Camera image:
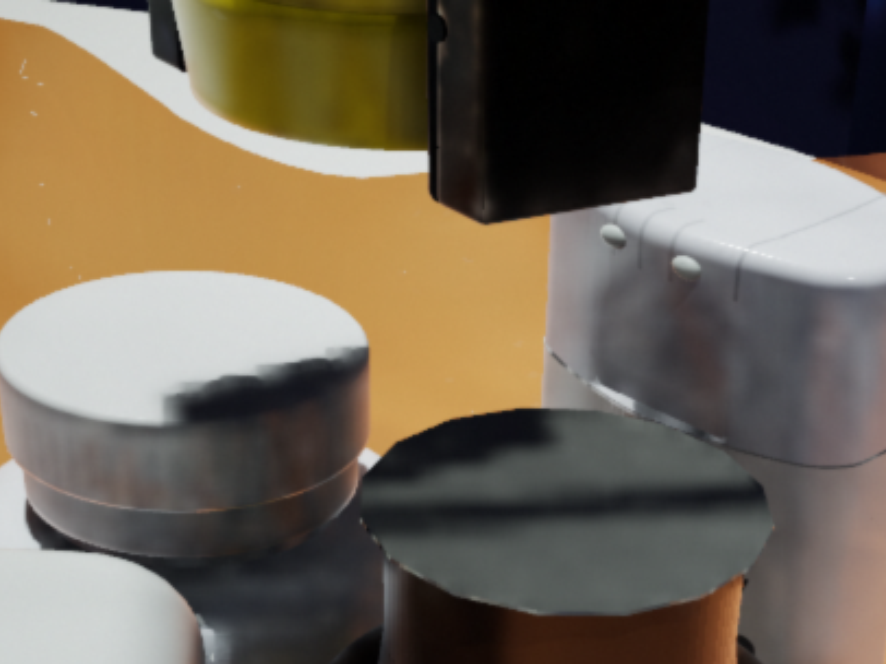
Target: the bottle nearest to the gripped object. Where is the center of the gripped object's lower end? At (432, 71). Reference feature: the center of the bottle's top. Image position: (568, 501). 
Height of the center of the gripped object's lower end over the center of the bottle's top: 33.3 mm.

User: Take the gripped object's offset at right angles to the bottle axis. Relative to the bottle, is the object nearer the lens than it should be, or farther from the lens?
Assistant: Farther
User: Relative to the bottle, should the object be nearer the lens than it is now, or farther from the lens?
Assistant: Nearer
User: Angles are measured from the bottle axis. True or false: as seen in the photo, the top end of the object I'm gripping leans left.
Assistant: True
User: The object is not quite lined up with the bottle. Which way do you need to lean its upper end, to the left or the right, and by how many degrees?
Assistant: To the right, 5°
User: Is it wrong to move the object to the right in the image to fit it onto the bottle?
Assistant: No
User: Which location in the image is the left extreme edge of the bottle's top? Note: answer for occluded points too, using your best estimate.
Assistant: (356, 492)
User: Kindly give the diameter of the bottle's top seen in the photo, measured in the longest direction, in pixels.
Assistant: 413
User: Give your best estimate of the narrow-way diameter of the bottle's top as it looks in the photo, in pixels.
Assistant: 203
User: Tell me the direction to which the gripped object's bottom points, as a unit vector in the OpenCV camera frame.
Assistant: [-0.03, 0.83, 0.55]
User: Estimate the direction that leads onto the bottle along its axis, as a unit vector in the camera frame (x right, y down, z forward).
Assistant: [-0.12, 0.83, 0.54]
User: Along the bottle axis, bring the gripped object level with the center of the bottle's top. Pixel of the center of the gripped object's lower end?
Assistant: (429, 419)
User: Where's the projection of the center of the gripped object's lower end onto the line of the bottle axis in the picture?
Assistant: (588, 140)
